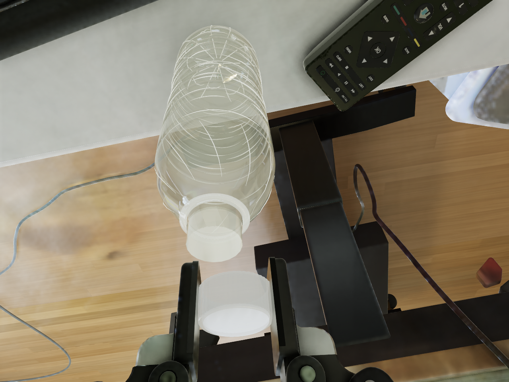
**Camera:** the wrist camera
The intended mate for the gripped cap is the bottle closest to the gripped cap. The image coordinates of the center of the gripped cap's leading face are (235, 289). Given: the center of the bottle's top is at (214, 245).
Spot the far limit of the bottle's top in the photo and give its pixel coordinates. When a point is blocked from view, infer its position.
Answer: (215, 262)

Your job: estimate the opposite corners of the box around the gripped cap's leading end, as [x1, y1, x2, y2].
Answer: [198, 270, 271, 306]

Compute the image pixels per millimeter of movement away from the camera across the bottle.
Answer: 1.5

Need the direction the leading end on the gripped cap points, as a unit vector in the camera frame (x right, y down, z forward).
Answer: [-0.07, -0.73, 0.68]

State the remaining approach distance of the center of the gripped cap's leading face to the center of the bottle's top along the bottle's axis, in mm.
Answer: 18.9 mm

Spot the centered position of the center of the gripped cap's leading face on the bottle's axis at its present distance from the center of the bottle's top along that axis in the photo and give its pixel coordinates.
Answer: (213, 283)

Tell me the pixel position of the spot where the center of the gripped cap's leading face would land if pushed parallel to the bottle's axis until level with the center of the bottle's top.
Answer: (233, 252)

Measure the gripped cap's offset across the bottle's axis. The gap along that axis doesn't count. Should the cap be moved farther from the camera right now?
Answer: No

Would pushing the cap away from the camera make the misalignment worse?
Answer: Yes

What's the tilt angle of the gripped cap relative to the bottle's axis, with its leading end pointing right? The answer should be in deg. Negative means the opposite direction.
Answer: 0

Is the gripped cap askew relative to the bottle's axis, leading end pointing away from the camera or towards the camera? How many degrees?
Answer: Towards, 5 degrees

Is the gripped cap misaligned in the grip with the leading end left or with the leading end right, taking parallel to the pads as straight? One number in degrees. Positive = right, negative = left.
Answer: 0
